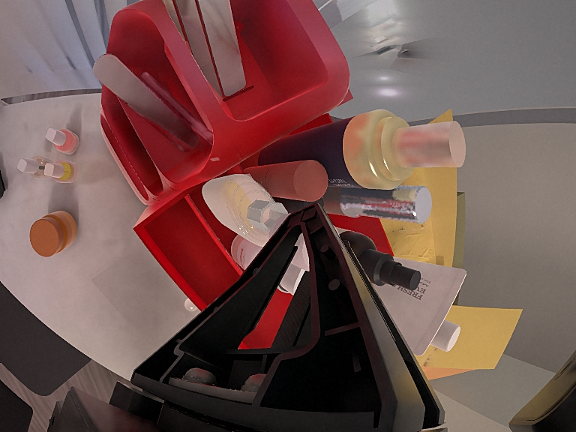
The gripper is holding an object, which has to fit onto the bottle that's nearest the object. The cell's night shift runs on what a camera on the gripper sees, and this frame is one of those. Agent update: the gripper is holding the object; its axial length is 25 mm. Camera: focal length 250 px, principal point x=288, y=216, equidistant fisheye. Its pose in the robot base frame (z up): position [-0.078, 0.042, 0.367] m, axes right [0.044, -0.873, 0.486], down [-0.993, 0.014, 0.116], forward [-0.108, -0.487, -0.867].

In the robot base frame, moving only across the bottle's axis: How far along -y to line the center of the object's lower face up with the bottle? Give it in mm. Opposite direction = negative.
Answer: 1.6
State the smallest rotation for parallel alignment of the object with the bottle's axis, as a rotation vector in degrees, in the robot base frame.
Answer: [-4, 0, 0]
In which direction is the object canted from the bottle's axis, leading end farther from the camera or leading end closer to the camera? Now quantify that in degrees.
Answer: 4 degrees closer
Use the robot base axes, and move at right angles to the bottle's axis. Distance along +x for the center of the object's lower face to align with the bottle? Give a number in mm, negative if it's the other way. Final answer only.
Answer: 6.3
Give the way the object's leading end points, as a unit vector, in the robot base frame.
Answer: [0.00, 0.08, -1.00]
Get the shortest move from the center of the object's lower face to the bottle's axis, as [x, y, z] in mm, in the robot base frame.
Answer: [6.3, -1.6, 0.0]
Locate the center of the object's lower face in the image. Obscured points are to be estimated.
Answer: x=288, y=236
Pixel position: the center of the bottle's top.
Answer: x=274, y=217
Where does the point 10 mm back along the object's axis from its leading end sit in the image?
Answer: x=302, y=240
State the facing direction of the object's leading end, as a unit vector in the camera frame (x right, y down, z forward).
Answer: [-0.55, -0.11, 0.83]
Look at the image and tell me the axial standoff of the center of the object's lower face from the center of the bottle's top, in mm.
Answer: 18.9
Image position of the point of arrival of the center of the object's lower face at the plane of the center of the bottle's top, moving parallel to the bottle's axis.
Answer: x=271, y=229
